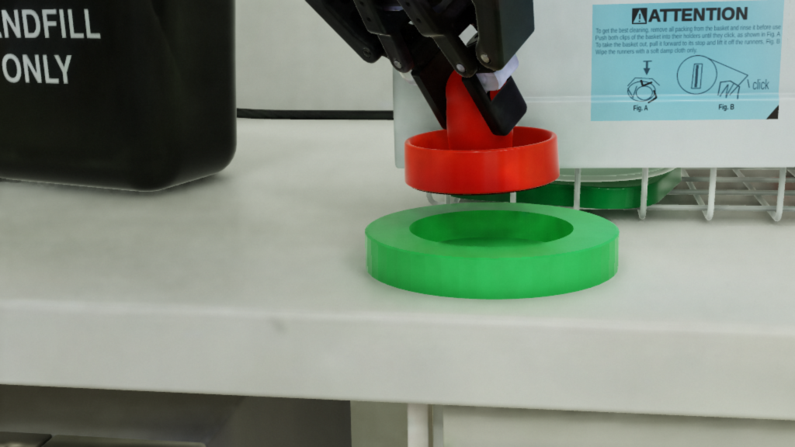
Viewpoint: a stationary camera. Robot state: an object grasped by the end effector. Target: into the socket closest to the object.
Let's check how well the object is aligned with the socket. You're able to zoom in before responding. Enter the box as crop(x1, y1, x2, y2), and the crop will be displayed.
crop(340, 40, 630, 330)
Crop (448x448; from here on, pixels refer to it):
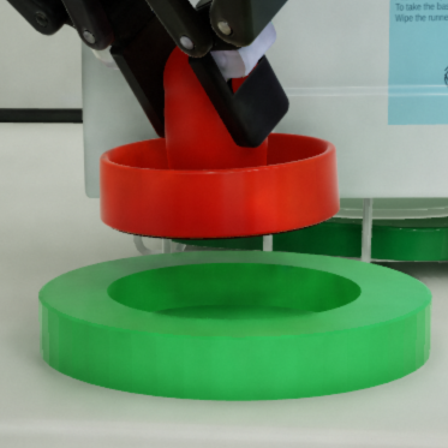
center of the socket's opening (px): (233, 289)
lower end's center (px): (219, 215)
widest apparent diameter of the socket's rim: 254 px
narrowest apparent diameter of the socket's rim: 57 px
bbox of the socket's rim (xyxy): [107, 262, 361, 319]
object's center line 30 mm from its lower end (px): (215, 120)
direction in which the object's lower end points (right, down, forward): [0.06, 0.97, 0.23]
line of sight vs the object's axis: 79°
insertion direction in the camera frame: [0.02, 0.98, 0.22]
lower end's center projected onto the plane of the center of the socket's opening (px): (219, 277)
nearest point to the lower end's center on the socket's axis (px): (233, 225)

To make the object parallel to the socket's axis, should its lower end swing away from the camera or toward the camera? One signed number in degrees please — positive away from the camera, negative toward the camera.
-1

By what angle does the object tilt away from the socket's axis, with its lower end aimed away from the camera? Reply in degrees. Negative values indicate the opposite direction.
1

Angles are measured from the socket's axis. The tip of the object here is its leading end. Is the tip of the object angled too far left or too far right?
Too far right

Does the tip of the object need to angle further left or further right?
Further left

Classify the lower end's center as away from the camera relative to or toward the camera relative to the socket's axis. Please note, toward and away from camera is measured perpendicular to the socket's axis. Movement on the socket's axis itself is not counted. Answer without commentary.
away

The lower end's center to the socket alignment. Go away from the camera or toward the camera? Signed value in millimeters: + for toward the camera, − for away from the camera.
16
